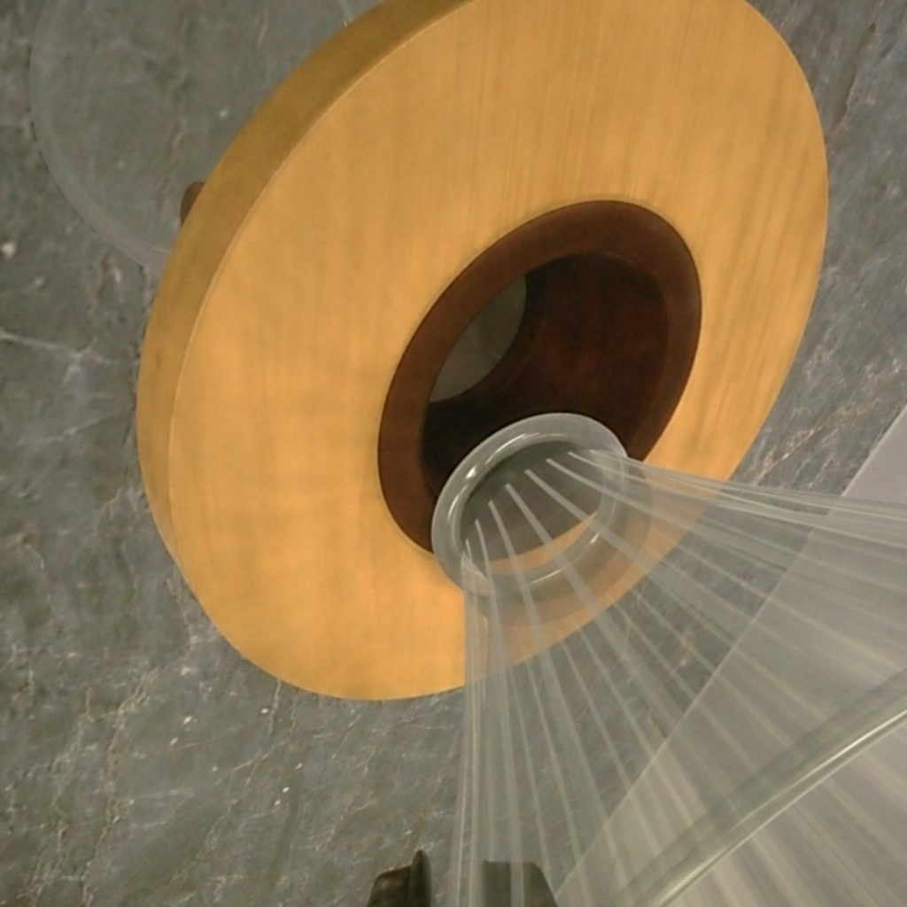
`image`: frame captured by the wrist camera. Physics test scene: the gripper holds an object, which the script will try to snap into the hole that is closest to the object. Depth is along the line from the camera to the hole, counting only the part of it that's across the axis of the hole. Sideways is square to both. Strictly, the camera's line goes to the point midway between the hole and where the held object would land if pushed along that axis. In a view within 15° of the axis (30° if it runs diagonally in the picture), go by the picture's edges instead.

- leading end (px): (529, 505)
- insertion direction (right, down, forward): [-0.55, -0.51, 0.67]
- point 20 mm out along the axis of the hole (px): (642, 465)
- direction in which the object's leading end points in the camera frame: [-0.39, -0.51, 0.77]
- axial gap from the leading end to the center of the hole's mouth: 5.3 mm
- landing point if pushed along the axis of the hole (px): (509, 487)
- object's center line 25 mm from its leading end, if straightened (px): (638, 603)
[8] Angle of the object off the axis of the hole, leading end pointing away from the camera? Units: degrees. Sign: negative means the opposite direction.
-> 9
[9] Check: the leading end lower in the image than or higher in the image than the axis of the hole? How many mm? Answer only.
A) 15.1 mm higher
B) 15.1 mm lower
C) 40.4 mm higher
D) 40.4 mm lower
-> B
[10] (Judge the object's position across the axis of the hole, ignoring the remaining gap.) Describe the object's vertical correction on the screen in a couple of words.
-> Move it up
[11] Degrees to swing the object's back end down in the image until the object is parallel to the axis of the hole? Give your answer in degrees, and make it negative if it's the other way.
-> -6
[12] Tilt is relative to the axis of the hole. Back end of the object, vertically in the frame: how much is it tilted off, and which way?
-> 6°, down
